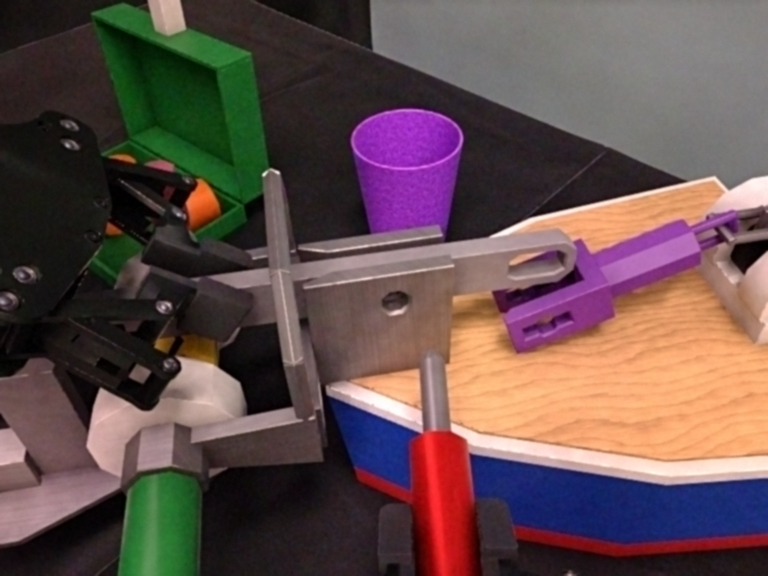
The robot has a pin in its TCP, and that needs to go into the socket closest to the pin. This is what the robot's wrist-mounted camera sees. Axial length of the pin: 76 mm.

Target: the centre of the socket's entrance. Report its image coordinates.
(395, 303)
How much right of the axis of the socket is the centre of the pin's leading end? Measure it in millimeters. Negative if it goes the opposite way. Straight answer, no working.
+7
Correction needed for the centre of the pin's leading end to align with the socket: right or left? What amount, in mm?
7 mm left
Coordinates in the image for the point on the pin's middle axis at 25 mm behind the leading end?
(436, 420)
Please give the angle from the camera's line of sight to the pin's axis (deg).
51
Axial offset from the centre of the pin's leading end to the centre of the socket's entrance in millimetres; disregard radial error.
23 mm
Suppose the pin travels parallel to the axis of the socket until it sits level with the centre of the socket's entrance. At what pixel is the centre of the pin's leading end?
(416, 302)
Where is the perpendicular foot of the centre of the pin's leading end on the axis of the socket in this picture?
(408, 353)
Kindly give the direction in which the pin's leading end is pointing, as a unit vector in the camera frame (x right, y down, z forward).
[-0.01, -0.71, 0.70]
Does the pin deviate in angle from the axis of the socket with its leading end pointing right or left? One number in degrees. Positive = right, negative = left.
+9
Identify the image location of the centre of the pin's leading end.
(431, 353)
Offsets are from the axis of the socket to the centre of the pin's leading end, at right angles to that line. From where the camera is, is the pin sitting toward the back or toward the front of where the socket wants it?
back
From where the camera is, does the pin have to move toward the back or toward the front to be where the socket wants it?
front
